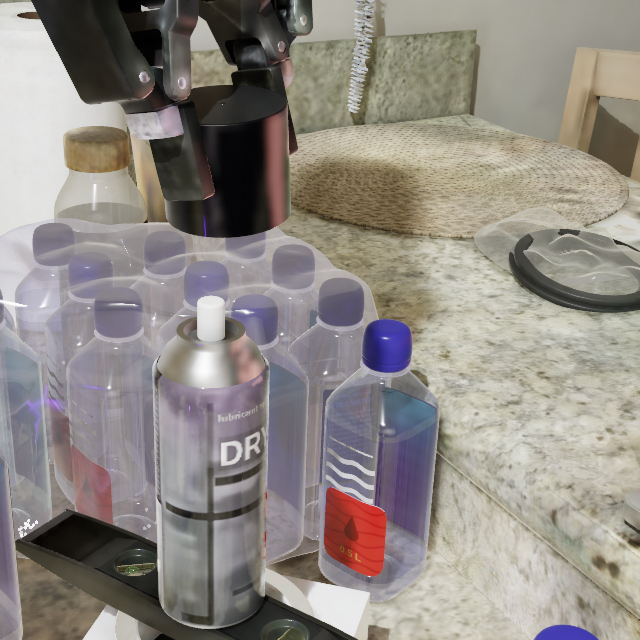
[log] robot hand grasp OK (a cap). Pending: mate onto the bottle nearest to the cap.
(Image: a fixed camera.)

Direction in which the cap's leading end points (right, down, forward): [0.02, 0.88, 0.48]
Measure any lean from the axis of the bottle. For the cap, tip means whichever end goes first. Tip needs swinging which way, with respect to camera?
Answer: Toward the camera.
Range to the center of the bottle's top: 48.7 cm
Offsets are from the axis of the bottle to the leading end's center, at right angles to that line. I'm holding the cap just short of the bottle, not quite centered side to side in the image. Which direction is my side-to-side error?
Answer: Rightward.
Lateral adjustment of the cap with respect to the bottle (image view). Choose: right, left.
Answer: Left
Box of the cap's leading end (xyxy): [166, 188, 291, 238]
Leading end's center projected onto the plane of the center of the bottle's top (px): (228, 302)
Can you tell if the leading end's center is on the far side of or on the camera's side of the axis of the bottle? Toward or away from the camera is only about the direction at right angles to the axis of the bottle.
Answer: Camera's side
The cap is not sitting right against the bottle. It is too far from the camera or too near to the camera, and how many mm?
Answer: Too near to the camera, by 2.5 mm.
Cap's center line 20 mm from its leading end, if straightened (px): (228, 165)
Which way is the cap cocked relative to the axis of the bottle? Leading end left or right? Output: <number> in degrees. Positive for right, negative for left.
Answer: 3
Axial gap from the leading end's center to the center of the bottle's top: 40.9 mm
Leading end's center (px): (228, 212)
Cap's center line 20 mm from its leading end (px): (226, 166)
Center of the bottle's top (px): (210, 300)
